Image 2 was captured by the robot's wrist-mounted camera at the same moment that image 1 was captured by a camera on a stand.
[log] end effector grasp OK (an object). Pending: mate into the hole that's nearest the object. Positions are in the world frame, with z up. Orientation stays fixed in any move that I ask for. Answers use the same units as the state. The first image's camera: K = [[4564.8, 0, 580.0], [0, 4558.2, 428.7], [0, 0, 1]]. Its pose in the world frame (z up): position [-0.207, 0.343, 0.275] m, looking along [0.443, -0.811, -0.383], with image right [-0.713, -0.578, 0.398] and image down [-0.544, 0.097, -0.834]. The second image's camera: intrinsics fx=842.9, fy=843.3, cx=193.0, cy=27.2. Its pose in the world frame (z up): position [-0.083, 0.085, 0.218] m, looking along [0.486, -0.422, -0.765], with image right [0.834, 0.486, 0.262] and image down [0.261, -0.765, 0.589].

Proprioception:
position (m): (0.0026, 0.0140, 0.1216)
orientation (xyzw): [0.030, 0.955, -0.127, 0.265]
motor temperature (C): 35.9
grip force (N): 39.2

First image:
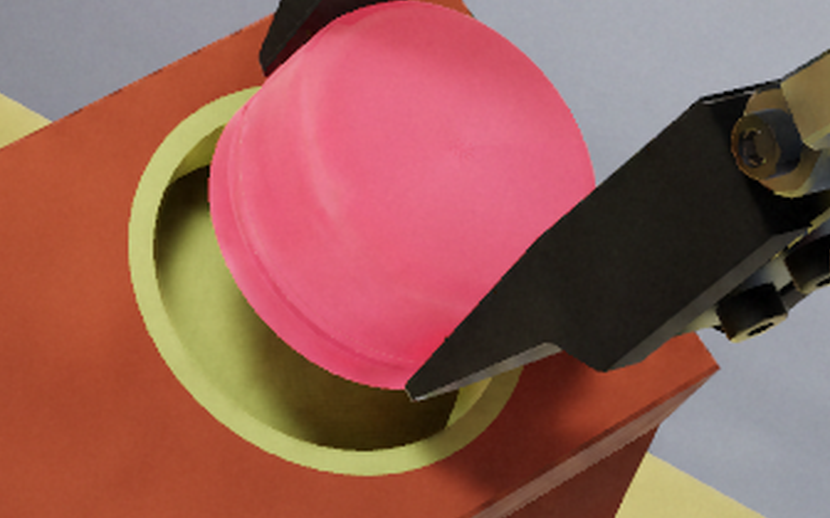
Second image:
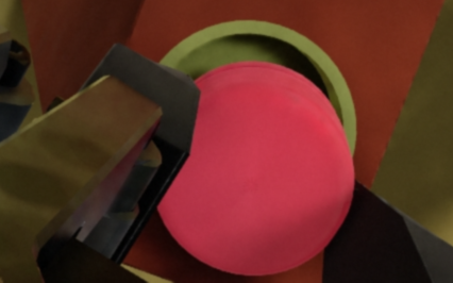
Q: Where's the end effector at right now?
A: (0.0026, 0.0140, 0.1216)
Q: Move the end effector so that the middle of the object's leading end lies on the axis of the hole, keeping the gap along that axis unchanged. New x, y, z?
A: (0.0014, 0.0155, 0.1202)
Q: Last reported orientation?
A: [0.030, 0.955, -0.127, 0.265]
